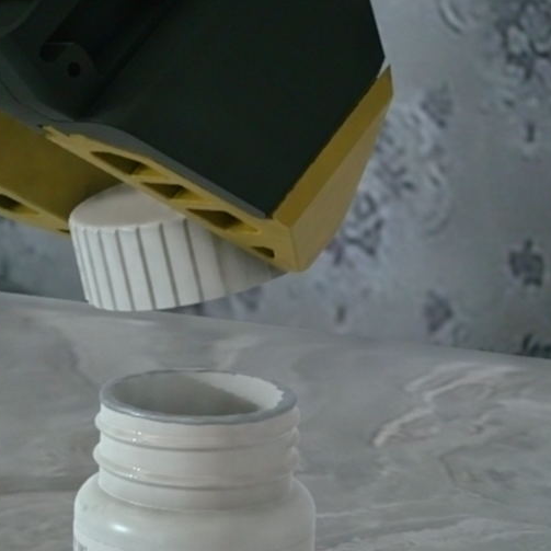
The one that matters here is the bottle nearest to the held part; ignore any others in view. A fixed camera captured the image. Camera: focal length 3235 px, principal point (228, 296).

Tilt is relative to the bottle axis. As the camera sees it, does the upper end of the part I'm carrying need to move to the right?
Yes
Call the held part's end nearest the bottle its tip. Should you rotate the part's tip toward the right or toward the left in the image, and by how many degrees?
Toward the left, 14.1°
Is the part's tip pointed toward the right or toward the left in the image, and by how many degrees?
Toward the right, 14.1°
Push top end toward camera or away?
away
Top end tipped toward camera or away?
toward
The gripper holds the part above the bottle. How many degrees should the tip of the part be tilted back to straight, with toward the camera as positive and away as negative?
+1.6°
